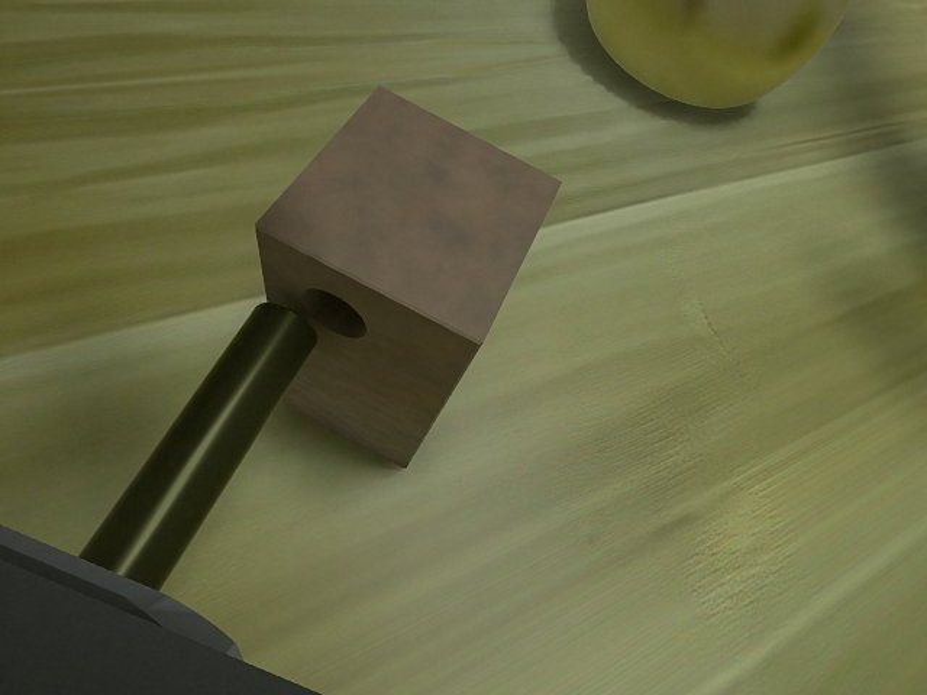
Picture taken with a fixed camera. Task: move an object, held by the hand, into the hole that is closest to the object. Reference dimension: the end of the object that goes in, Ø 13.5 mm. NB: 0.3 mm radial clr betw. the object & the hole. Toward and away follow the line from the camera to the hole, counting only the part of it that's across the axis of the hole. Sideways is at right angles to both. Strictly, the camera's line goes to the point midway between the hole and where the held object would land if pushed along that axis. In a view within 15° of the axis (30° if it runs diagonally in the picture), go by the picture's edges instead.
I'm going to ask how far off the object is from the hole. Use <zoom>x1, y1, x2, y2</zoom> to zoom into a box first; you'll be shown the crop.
<zoom>110, 190, 430, 510</zoom>
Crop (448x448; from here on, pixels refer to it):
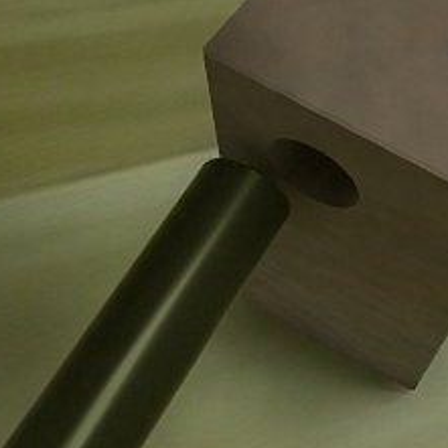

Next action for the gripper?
Swing the object's tail end 3 degrees left and 5 degrees away from the camera, pivoting on its leading end. Shift the object 6 mm right and 9 mm toward the camera. Then guide it straight in.
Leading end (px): (249, 187)
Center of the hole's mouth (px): (312, 174)
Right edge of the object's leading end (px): (290, 212)
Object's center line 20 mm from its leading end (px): (171, 304)
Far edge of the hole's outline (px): (299, 191)
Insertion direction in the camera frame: [0.40, -0.77, 0.50]
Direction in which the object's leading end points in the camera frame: [0.31, -0.78, 0.55]
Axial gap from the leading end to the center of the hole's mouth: 3 mm
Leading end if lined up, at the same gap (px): (300, 192)
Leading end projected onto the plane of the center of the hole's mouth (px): (261, 170)
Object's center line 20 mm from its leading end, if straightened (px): (162, 303)
